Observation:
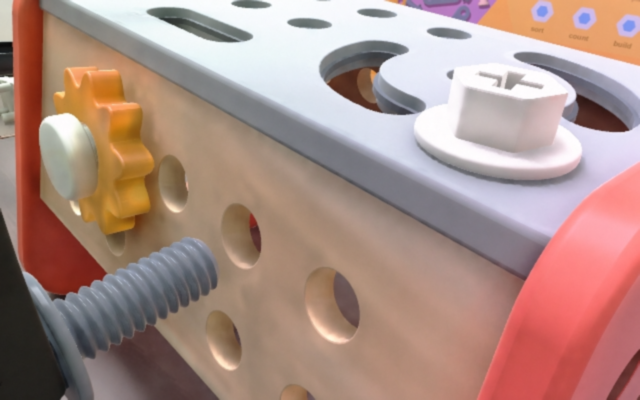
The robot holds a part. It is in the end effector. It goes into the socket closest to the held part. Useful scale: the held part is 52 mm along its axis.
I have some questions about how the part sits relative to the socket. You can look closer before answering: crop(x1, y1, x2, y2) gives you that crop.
crop(50, 50, 400, 400)
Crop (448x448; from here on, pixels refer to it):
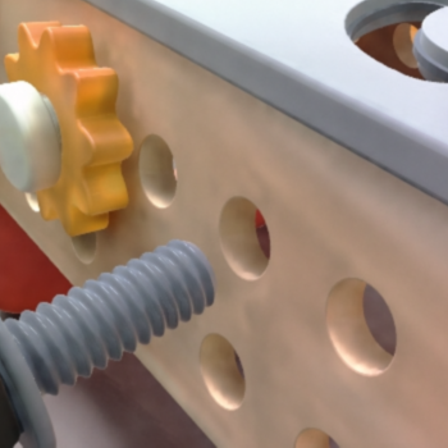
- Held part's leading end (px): (200, 270)
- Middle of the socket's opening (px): (243, 238)
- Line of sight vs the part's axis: 67°
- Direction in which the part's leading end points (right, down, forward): [0.72, -0.37, 0.58]
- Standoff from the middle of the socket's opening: 8 mm
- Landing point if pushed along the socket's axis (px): (234, 261)
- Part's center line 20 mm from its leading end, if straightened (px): (107, 293)
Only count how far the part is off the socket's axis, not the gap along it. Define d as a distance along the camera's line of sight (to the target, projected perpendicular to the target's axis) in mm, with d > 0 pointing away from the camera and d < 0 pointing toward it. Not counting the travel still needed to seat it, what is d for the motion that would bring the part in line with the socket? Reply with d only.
-5
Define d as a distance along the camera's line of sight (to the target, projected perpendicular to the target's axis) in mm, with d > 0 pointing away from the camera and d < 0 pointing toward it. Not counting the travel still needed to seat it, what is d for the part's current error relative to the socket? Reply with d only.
5
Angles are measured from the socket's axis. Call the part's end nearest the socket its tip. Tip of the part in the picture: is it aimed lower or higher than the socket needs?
higher
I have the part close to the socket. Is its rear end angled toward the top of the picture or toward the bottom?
Bottom
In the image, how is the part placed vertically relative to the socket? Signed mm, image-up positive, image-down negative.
-4 mm
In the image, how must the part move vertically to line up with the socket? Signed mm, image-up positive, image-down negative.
+4 mm
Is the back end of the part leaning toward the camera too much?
No
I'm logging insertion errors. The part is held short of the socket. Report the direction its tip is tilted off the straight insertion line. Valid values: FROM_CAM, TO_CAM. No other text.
TO_CAM
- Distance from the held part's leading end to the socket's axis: 7 mm
